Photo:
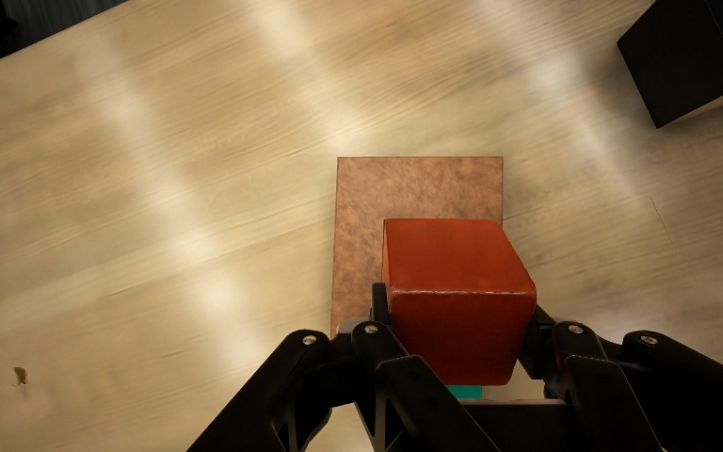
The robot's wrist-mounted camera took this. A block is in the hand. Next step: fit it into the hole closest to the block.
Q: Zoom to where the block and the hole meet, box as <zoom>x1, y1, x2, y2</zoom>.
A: <zoom>330, 90, 570, 330</zoom>
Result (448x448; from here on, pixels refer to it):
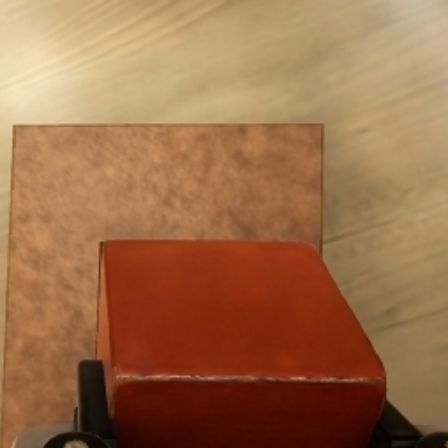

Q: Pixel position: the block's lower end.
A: (195, 321)

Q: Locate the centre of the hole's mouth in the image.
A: (177, 322)

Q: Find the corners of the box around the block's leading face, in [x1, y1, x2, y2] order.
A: [94, 237, 311, 395]

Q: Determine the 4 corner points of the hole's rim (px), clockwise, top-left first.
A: (99, 241), (262, 245), (259, 408), (94, 398)

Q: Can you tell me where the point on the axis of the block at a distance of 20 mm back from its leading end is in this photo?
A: (208, 373)

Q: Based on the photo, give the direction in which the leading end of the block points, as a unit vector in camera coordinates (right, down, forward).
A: [0.01, -0.52, 0.85]

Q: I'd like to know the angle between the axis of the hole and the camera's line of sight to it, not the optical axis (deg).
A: 2 degrees

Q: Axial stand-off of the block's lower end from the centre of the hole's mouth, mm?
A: Can't tell exactly when looking along the axis: roughly 32 to 56 mm. A side view would settle it.

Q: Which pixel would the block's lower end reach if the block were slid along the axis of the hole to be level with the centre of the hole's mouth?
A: (189, 318)

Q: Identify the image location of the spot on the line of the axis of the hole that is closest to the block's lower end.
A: (180, 326)

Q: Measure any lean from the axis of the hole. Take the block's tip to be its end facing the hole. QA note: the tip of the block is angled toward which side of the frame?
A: Left

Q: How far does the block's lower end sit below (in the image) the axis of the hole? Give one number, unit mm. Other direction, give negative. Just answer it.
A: -1

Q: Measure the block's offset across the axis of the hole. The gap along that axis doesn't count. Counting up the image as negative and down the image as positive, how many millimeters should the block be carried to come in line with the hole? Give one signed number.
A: +1 mm

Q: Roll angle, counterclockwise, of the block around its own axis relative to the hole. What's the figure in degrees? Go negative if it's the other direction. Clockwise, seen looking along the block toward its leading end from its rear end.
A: -1

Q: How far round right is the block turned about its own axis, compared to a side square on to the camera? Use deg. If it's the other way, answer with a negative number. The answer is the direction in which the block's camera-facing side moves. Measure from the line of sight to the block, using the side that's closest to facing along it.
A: +18

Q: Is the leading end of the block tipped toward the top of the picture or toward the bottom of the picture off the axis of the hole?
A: Up

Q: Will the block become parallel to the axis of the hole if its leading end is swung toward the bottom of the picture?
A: Yes

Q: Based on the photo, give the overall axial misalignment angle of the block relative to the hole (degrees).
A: 36 degrees
